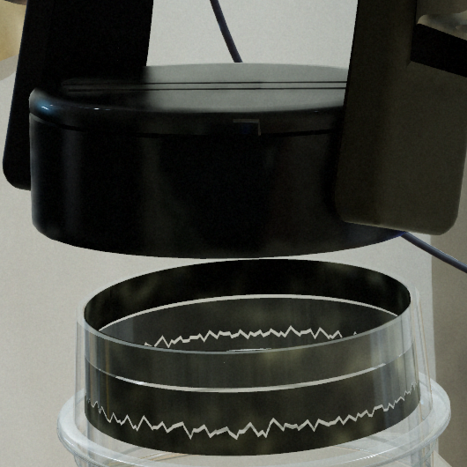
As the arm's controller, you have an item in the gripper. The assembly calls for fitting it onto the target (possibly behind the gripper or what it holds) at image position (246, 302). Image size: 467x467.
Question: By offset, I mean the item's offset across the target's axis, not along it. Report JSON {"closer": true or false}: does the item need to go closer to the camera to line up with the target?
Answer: {"closer": true}
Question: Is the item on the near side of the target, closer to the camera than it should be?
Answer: No
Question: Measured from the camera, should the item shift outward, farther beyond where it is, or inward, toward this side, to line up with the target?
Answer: Inward
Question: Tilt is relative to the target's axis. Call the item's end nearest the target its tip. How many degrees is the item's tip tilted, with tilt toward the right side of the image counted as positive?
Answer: -2.5°
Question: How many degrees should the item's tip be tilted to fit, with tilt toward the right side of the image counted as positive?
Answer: 2.5°
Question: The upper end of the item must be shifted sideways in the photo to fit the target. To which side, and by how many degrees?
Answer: Left, 2.5°
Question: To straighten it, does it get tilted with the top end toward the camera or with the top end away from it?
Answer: Top toward
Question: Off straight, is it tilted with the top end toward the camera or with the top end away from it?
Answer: Top away
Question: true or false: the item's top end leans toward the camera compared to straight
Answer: false
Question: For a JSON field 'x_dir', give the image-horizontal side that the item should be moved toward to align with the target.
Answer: right
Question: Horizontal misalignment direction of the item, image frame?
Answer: left
